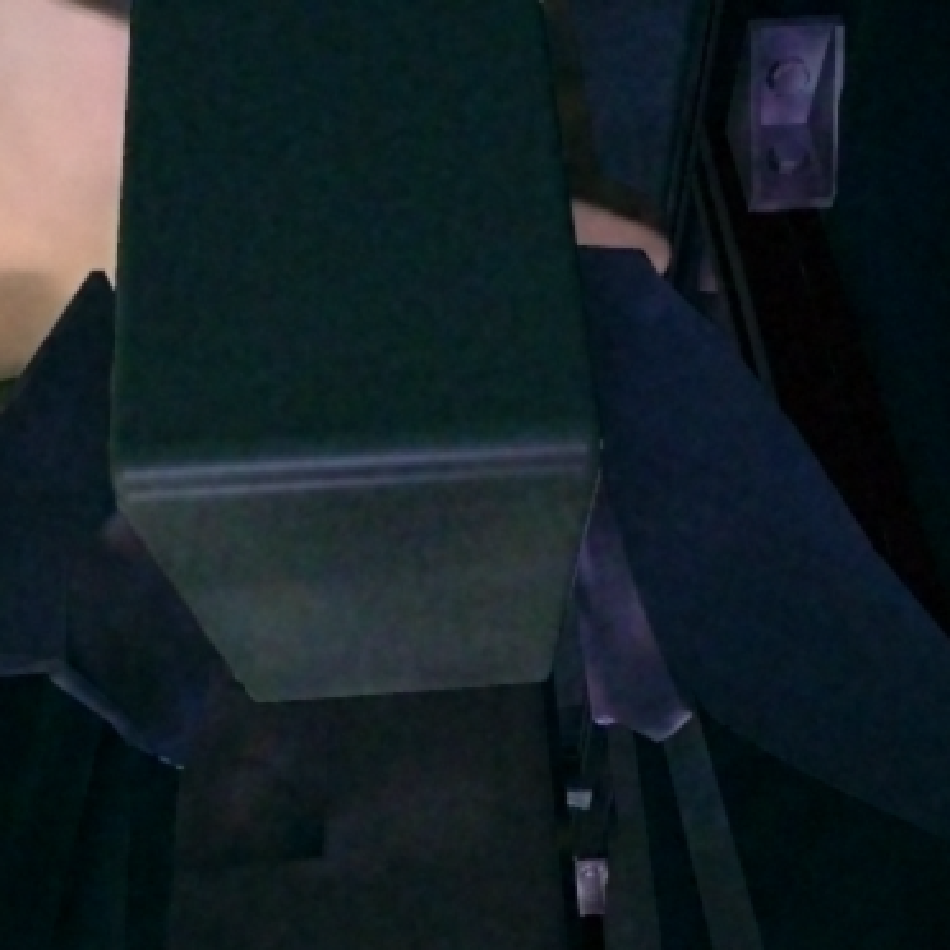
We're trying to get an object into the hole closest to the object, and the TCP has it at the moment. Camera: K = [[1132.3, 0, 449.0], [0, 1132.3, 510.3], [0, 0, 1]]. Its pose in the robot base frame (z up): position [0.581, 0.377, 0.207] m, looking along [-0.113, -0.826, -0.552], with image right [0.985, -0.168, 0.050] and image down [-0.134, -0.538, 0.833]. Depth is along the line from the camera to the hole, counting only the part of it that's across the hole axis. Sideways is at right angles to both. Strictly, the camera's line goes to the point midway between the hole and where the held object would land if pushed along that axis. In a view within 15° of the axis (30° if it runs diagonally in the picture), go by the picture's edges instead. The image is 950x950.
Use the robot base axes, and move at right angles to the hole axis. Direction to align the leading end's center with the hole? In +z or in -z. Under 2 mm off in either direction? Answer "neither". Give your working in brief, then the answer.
Move right ≈ -22.9 mm, along [0.89, 0.00, -0.46]
Move away from the camera ≈ 12.5 mm, along [-0.46, 0.00, -0.89]
z: -22.9 × -0.46 + 12.5 × -0.89 = -0.6 mm
Answer: neither
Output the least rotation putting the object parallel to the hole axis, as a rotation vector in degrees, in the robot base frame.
[-10, 0, 8]
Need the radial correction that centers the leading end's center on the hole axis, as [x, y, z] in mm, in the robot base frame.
[-26.1, 0.0, -0.5]
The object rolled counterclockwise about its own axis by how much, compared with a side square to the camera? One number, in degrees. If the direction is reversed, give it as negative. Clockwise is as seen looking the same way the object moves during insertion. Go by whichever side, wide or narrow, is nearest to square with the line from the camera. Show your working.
Across its leading end, its midline runs from [254, 474] to [523, 455]
Square to the camera, that would run from [255, 483] to [522, 446]
So it's rolled about 4° clockwise
Answer: -4
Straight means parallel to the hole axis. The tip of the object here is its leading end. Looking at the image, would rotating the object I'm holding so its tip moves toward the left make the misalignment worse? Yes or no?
Yes
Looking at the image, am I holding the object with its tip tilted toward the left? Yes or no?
Yes
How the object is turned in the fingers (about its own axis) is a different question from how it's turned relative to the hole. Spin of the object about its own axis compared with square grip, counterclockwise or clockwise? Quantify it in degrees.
counterclockwise, 1°
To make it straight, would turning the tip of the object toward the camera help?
Yes
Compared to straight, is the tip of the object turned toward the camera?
No
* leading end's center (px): [389, 464]
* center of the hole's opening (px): [224, 687]
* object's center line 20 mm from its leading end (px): [369, 322]
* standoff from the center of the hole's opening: 36.7 mm
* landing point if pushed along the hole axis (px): [463, 663]
